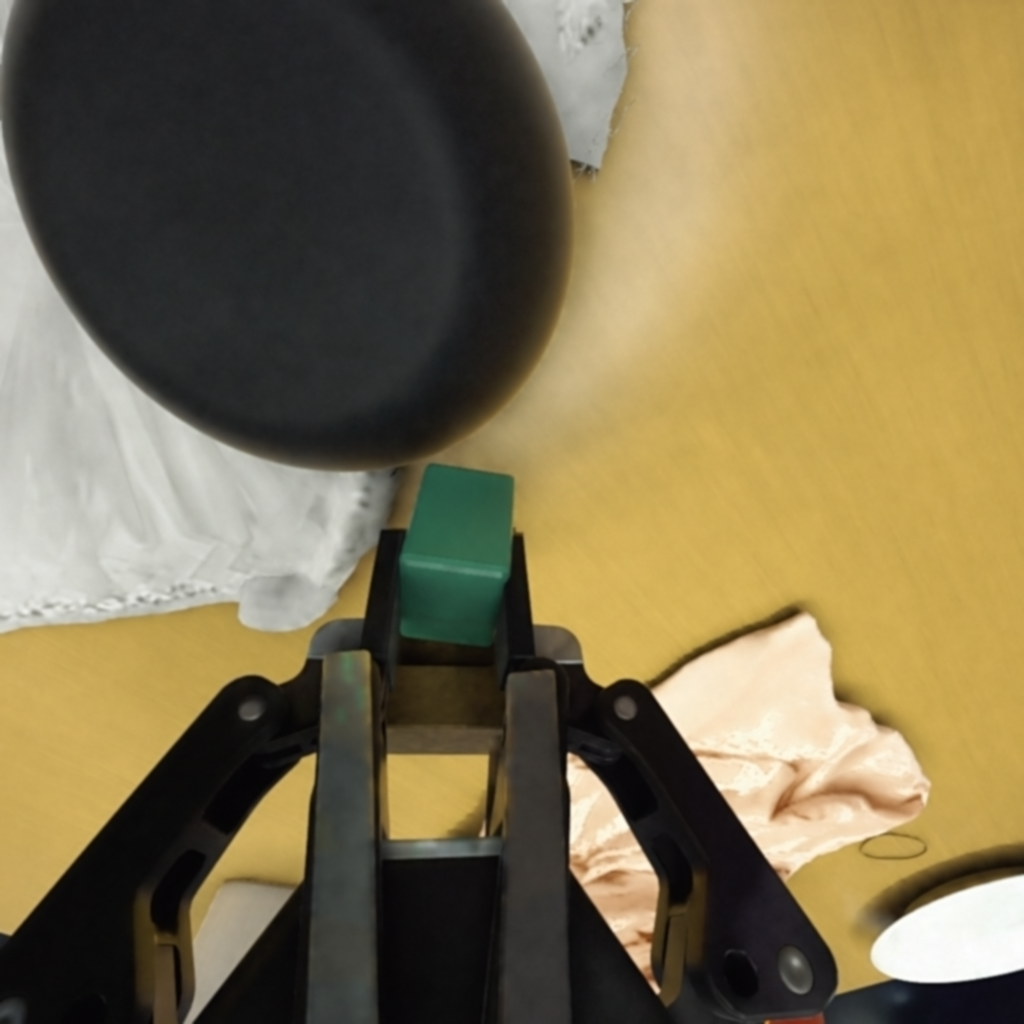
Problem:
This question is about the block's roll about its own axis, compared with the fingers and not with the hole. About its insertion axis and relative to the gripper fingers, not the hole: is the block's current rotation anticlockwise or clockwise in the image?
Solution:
clockwise
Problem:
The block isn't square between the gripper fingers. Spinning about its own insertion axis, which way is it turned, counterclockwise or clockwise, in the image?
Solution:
clockwise
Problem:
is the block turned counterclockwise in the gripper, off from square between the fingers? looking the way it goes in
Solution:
no
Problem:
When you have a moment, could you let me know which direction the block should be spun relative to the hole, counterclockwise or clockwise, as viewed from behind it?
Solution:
Counterclockwise
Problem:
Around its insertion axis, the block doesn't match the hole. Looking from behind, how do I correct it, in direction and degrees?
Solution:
Counter-clockwise by 4°
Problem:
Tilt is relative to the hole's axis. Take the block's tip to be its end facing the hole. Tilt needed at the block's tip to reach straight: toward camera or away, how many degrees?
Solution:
Away, 4°
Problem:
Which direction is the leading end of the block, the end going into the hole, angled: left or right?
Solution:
left
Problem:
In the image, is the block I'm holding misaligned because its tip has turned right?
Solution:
No
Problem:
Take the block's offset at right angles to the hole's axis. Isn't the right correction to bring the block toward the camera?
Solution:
Yes
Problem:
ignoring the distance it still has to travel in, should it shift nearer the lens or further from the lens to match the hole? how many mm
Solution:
nearer the lens, 1 mm
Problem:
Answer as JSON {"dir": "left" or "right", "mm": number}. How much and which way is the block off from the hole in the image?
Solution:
{"dir": "right", "mm": 2}
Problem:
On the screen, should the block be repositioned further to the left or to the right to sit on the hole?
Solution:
It should be repositioned further to the left.
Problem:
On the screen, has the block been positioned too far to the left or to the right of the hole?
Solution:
It has been positioned too far to the right.
